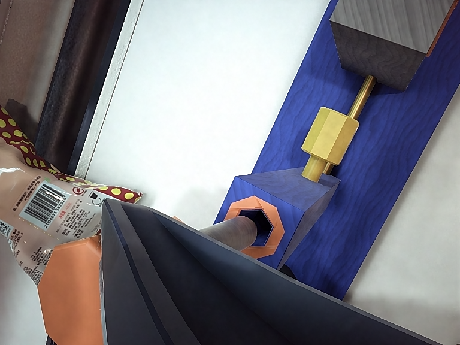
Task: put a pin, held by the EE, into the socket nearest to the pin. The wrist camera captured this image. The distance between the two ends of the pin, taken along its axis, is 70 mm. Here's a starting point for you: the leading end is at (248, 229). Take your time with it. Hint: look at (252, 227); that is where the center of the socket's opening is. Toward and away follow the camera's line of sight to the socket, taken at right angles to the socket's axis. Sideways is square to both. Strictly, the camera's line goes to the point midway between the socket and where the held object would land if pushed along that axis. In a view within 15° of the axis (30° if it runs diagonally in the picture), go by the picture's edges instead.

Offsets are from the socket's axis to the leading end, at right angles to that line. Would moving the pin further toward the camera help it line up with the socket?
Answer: Yes
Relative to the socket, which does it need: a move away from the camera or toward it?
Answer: toward
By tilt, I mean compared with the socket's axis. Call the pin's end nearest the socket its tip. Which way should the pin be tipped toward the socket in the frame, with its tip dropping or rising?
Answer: rising
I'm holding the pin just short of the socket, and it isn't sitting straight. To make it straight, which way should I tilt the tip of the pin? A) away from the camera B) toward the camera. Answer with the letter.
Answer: A
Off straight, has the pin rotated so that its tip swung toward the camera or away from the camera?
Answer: Toward the camera
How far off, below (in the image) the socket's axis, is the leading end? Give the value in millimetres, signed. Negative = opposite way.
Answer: 0
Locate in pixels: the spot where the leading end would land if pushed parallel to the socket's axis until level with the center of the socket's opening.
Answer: (250, 227)
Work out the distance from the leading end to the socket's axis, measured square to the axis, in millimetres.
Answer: 1 mm
